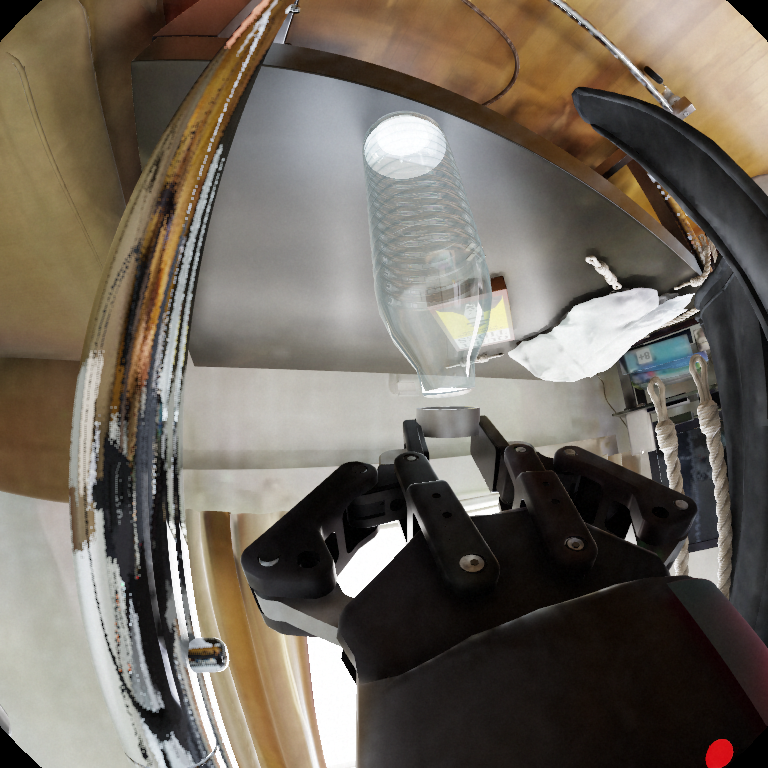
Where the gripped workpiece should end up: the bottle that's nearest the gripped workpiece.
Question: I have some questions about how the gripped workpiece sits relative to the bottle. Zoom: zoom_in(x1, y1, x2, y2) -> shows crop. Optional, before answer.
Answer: zoom_in(380, 360, 480, 460)
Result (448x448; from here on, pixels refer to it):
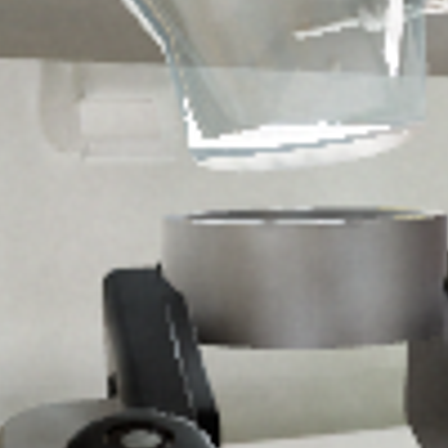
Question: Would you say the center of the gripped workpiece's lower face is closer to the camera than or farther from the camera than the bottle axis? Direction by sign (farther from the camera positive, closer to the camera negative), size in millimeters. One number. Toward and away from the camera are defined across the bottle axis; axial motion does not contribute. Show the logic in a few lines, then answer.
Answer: Leading end at x=304, y=214, bottle at x=309, y=140
Gap along the axis ≈ 7.6 mm
Pushed straight on, it lands at x=294, y=143
Its miss has a component of 0.3 px farther from the camera
Scale that way ≈ 2.24 px/mm
Offset = 0.3 / 2.24 = 0.1 mm
Answer: 0.1
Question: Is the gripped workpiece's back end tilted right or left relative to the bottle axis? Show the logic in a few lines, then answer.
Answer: Leading end at x=304, y=214
10 mm back along its center line: x=305, y=311
If it were straight, that would be at x=316, y=310
The difference has a component of 11.8 px left
At about 9.73 px/mm, that's 11.8 / 9.73 = 1.2 mm
Its back end leans asin(1.2 / 10) = 7° that way, so its leading end points right
Answer: Left
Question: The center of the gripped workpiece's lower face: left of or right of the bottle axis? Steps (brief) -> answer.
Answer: Leading end at x=304, y=214, bottle at x=309, y=140
Gap along the axis ≈ 7.6 mm
Pushed straight on, it lands at x=294, y=143
Its miss has a component of 15.6 px left
Scale that way ≈ 9.58 px/mm
Offset = 15.6 / 9.58 = 1.6 mm
Answer: Left
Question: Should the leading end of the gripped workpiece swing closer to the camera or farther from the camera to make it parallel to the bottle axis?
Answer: Farther
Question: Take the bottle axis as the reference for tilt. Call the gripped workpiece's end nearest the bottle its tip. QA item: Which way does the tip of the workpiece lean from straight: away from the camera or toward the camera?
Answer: The tip leans 14° toward the camera.
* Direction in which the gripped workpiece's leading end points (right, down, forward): [-0.02, -1.00, 0.02]
